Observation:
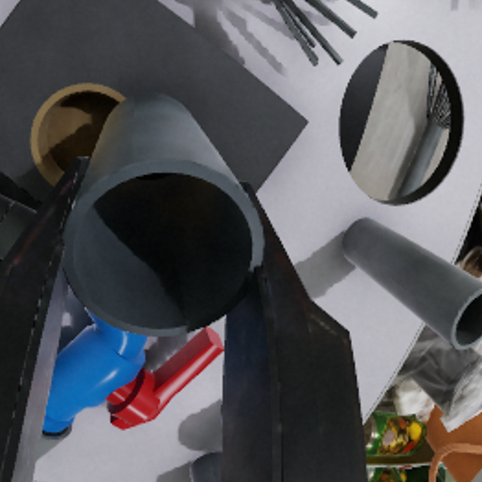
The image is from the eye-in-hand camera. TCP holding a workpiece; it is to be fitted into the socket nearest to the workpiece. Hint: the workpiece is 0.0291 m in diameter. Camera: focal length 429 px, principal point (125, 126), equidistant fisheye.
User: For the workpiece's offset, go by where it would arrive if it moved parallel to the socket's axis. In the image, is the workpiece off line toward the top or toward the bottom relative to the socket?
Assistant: Toward the top
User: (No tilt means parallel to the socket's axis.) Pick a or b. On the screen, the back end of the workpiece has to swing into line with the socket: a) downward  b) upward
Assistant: b
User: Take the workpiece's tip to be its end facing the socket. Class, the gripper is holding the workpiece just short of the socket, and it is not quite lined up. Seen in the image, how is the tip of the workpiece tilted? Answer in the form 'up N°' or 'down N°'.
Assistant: up 6°
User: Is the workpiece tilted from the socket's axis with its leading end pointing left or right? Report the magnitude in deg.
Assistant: 1 degree right
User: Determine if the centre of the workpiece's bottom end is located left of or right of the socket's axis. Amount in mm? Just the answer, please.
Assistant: 19.8 mm right
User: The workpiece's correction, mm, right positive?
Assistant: -19.8 mm
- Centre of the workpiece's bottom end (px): (150, 140)
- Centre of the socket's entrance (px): (87, 141)
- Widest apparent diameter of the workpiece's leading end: 96 px
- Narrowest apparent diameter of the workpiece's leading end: 93 px
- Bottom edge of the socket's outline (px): (87, 191)
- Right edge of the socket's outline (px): (138, 142)
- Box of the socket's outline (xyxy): [37, 90, 138, 191]
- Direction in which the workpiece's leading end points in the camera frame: [0.03, -0.20, 0.98]
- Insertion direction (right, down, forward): [0.01, -0.09, 1.00]
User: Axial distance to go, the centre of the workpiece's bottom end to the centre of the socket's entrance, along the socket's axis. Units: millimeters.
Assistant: Hard to tell when looking along the axis: about 0 to 10 mm. A look from the side would settle it.
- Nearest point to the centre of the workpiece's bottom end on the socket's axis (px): (84, 144)
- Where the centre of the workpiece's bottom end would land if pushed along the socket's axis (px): (149, 137)
